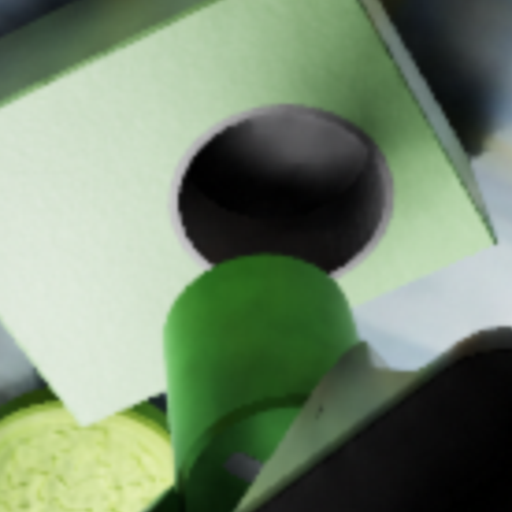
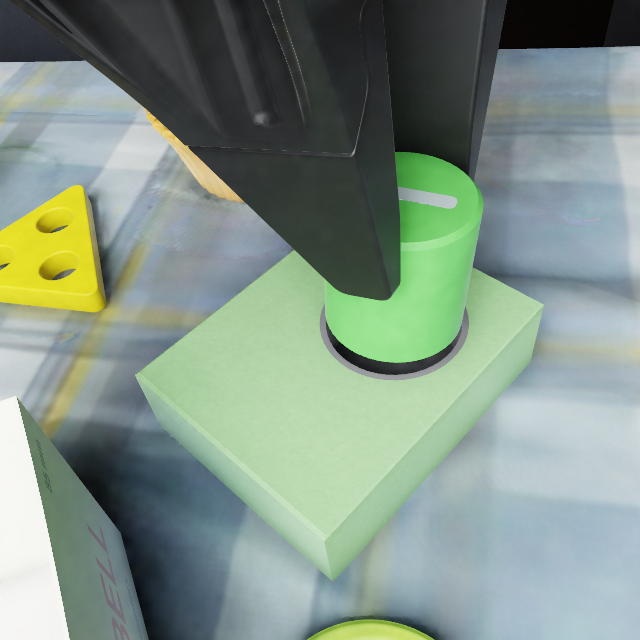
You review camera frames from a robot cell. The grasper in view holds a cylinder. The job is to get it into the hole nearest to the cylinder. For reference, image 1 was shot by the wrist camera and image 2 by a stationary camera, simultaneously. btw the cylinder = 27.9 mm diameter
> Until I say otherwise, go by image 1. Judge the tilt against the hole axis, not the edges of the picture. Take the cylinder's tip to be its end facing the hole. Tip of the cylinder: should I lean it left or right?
Right.
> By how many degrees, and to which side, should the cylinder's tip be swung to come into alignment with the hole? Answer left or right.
4 degrees, right
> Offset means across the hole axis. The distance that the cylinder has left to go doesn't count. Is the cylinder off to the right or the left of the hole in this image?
The left
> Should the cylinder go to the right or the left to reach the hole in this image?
The right
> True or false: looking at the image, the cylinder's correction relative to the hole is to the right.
True
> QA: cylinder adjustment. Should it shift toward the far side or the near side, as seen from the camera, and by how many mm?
Near side, 10.5 mm
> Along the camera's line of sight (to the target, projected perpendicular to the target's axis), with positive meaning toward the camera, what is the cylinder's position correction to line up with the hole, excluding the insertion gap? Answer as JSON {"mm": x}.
{"mm": 10.5}
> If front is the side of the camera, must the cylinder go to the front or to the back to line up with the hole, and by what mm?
To the front, 10.5 mm.
